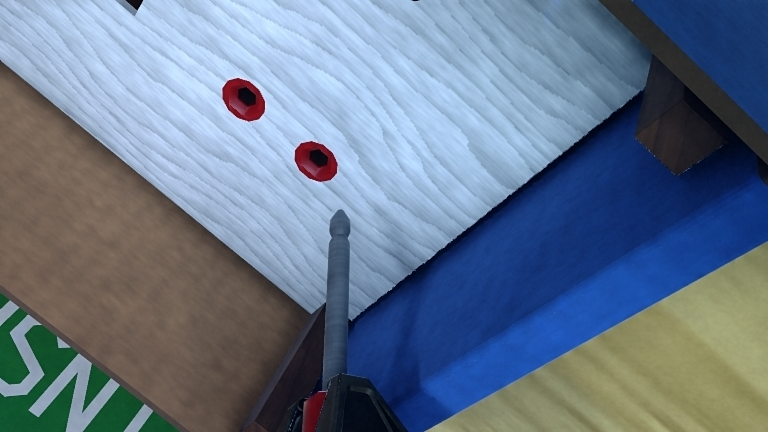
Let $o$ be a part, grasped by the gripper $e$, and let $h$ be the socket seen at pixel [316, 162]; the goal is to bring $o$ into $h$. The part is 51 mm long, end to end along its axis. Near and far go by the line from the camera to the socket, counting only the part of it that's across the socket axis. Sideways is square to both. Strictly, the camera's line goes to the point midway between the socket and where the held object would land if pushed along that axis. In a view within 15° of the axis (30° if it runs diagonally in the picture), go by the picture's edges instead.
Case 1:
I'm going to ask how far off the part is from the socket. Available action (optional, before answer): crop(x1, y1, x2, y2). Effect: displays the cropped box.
crop(180, 90, 510, 420)
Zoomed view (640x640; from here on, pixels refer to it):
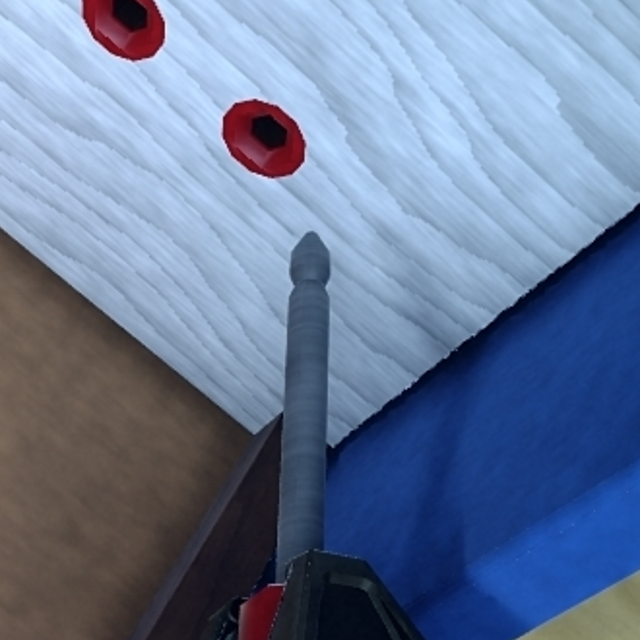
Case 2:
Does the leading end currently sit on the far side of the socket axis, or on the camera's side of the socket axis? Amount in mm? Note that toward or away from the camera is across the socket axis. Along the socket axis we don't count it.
Camera's side, 9.1 mm
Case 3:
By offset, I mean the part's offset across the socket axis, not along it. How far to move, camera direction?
9.1 mm away from the camera.
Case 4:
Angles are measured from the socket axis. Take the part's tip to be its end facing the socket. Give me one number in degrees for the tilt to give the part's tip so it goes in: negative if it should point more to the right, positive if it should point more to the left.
-24°
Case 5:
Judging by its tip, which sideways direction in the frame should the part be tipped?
Right
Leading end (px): (311, 235)
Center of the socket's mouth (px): (263, 139)
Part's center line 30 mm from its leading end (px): (302, 499)
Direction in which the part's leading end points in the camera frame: [-0.01, -0.77, 0.64]
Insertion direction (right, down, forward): [0.34, -0.57, 0.75]
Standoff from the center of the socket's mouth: 17.9 mm
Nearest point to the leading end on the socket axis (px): (193, 230)
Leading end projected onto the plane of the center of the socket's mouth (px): (374, 141)
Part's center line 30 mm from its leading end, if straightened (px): (176, 436)
